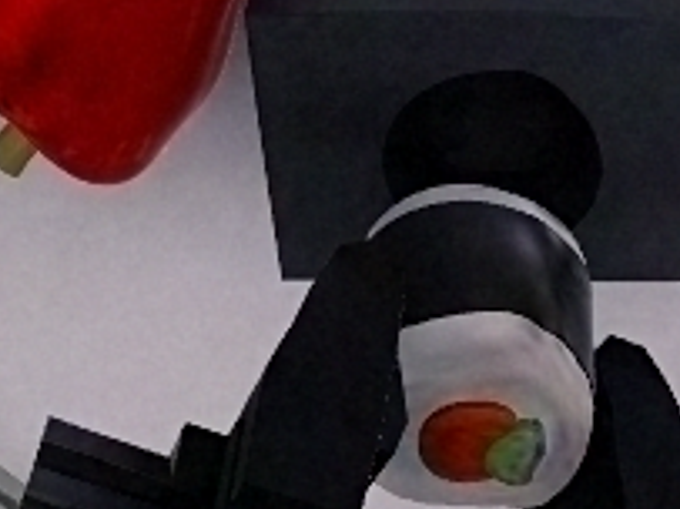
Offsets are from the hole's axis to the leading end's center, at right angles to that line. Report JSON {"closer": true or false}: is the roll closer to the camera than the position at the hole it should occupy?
{"closer": true}

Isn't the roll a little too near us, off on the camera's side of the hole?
Yes

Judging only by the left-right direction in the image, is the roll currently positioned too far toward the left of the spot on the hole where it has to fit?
Yes

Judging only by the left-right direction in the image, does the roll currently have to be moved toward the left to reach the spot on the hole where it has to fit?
No

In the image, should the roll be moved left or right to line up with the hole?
Right
